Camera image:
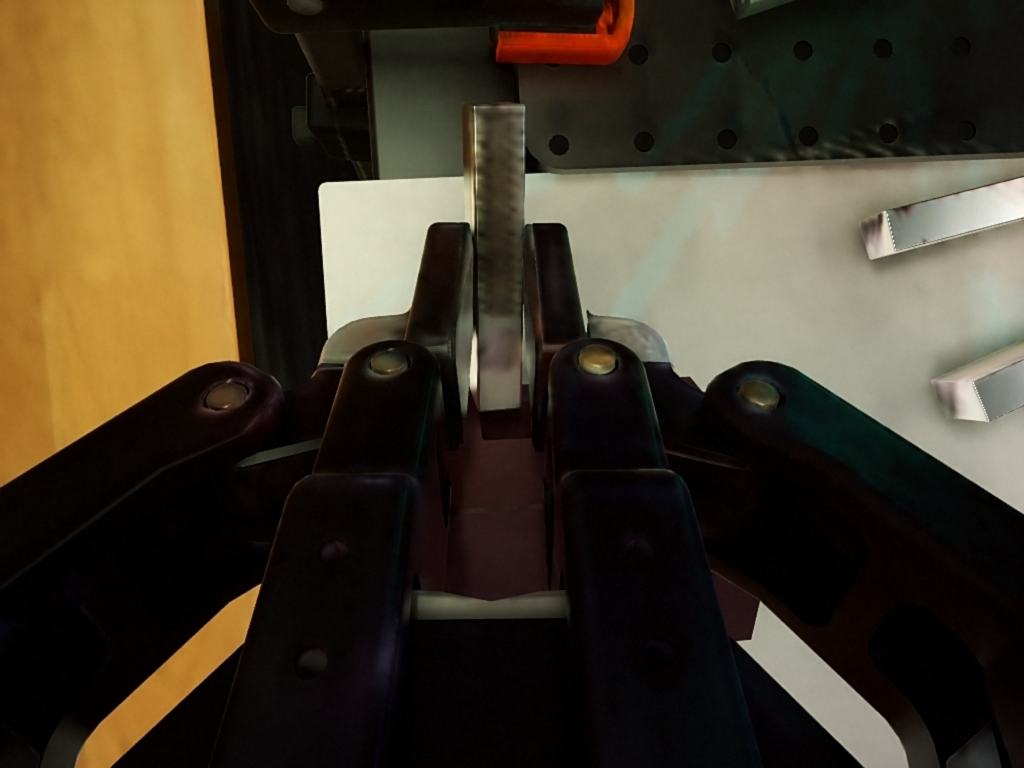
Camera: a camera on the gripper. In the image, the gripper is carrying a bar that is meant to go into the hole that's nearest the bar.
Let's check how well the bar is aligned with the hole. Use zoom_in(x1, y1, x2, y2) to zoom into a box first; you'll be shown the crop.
zoom_in(320, 140, 660, 480)
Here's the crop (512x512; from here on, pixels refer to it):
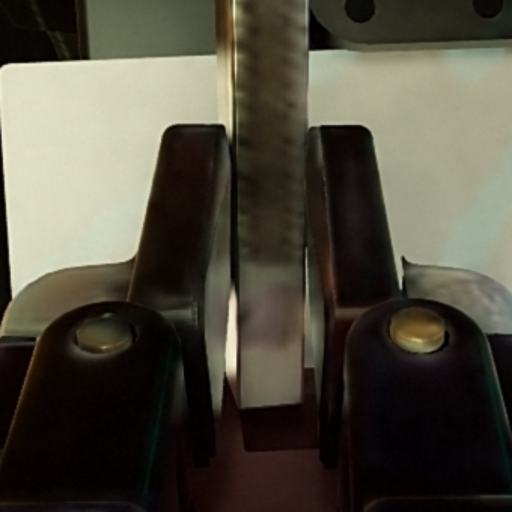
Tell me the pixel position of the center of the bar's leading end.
(263, 391)
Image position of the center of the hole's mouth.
(285, 421)
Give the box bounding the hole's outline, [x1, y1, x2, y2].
[237, 392, 339, 453]
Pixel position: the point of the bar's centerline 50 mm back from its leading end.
(260, 11)
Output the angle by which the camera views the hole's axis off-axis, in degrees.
61°
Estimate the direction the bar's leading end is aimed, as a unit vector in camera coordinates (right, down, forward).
[0.00, 0.90, 0.44]
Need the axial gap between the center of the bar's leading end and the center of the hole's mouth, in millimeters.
1 mm
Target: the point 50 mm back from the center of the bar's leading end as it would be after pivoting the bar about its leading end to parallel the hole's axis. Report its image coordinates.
(260, 11)
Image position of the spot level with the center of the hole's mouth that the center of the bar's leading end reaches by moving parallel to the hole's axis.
(263, 399)
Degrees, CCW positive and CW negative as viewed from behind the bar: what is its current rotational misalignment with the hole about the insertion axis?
5°
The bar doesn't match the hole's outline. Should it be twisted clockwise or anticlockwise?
clockwise
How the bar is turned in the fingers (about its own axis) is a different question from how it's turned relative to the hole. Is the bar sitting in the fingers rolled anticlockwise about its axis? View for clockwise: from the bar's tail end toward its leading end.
Yes
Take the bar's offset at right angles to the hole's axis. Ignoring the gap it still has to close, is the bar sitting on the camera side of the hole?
No
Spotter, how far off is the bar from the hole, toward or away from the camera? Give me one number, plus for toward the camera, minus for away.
-6 mm
